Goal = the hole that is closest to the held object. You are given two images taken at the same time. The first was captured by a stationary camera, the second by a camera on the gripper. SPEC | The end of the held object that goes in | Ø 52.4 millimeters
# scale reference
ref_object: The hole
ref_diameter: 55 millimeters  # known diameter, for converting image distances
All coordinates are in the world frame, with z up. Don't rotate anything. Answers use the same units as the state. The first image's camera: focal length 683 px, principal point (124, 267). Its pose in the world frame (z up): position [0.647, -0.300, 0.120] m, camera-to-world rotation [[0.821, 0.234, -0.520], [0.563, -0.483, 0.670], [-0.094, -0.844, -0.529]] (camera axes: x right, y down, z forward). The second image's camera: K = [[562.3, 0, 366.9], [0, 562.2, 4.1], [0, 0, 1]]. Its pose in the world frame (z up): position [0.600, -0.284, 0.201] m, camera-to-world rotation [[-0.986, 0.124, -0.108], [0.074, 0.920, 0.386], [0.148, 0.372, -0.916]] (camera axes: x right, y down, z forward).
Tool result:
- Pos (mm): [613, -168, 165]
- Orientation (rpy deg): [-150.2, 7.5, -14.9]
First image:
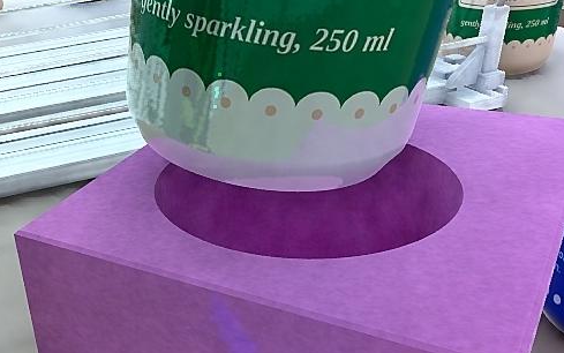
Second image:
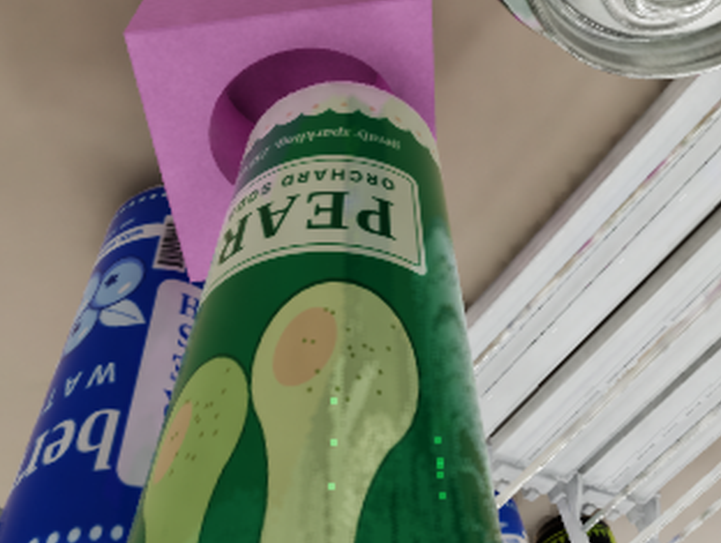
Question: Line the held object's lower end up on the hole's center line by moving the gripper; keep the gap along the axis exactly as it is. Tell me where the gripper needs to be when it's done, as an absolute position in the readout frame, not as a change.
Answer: [623, -171, 165]
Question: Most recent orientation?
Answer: [-150.2, 7.5, -14.9]
